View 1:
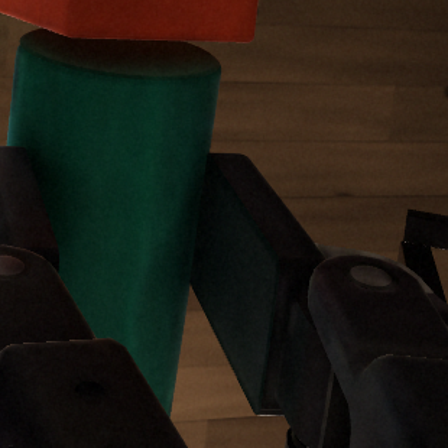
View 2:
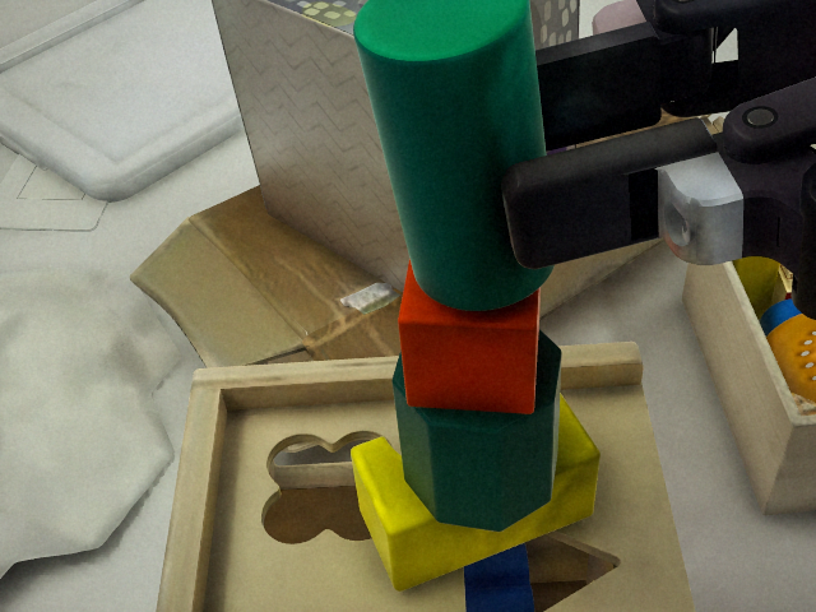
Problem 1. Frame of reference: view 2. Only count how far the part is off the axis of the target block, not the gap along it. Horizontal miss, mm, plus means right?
3 mm
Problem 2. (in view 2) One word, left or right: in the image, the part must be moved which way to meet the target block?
left
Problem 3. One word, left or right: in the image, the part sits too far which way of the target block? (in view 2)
right
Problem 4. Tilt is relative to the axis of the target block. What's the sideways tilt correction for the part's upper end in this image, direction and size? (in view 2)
Right, 7°
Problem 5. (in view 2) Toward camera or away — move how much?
1 mm toward the camera.
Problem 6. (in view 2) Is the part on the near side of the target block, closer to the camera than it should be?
No
